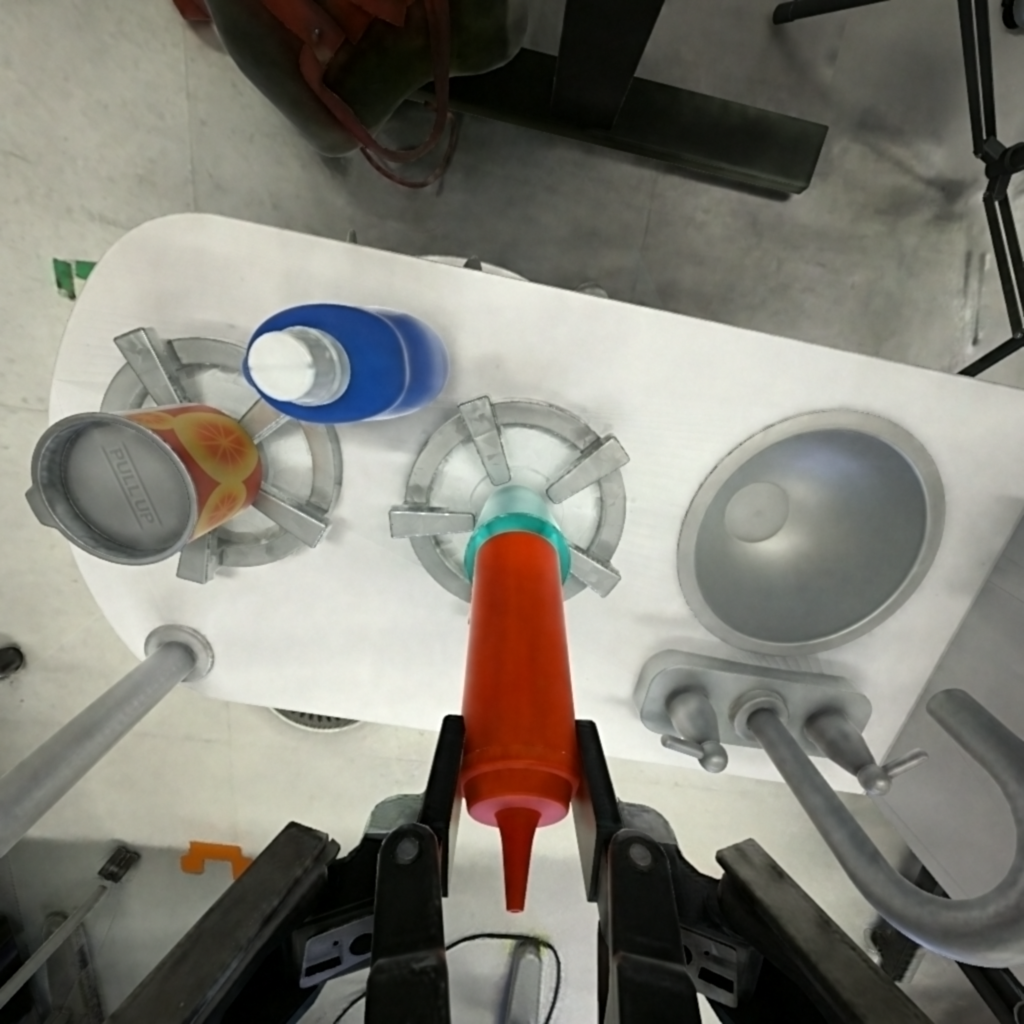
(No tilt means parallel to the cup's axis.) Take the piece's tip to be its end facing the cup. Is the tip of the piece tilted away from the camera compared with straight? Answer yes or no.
no
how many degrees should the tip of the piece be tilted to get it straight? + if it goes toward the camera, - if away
-22.1°
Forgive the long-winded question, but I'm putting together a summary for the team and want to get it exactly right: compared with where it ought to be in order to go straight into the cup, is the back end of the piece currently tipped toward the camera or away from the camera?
Away
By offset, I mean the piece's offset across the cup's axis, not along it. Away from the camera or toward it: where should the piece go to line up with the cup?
Away from it
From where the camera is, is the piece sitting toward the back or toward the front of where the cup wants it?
front
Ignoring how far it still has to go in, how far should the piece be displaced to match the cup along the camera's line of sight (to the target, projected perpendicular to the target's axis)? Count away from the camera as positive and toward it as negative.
+6.7 mm
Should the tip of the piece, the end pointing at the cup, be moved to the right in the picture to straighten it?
No
